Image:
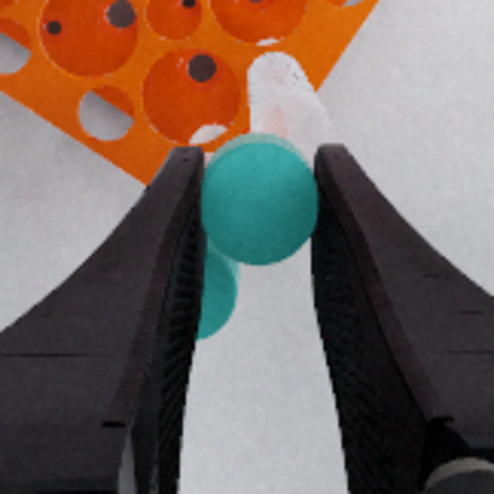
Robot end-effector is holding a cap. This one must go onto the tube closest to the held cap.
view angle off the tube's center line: 16.9°
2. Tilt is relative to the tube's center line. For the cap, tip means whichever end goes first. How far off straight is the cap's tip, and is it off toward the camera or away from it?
9.1°, away from the camera
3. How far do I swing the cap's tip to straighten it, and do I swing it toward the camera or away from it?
9.1°, toward the camera
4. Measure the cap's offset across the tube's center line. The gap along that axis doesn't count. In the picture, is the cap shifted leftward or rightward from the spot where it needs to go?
It's shifted leftward.
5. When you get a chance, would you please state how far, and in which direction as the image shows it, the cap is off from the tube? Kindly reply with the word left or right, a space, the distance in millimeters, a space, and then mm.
left 8.1 mm
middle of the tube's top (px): (293, 138)
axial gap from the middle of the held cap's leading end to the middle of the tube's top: 10.7 mm
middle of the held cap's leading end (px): (258, 191)
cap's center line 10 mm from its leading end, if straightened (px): (259, 213)
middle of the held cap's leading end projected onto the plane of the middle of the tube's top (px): (257, 171)
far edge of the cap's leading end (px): (267, 250)
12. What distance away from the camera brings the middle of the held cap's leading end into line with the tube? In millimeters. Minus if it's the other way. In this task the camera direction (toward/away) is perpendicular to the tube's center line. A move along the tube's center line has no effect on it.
-5.3
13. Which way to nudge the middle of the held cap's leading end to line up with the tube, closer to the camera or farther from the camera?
closer
